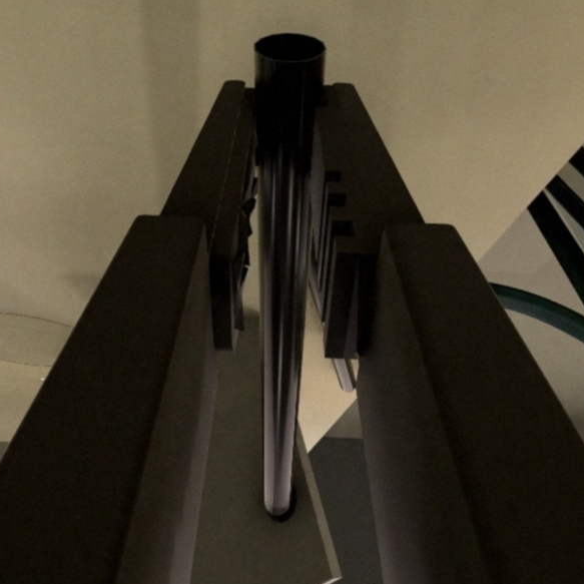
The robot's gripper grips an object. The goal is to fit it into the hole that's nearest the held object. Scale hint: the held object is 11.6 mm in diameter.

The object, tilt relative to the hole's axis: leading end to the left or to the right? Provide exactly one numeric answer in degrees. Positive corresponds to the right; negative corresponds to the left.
-12
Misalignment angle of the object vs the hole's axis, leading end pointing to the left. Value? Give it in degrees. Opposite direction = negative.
+12
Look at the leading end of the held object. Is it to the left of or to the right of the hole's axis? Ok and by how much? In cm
left, 0.06 cm
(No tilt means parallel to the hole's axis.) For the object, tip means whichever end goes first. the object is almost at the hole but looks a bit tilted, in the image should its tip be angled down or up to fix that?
its tip should be angled up.
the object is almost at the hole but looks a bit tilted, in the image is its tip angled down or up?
its tip is angled down.
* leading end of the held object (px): (277, 495)
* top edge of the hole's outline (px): (279, 473)
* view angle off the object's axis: 14°
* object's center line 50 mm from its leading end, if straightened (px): (247, 477)
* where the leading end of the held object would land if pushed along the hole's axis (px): (278, 495)
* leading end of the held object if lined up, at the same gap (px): (278, 496)
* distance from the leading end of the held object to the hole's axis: 0.07 cm
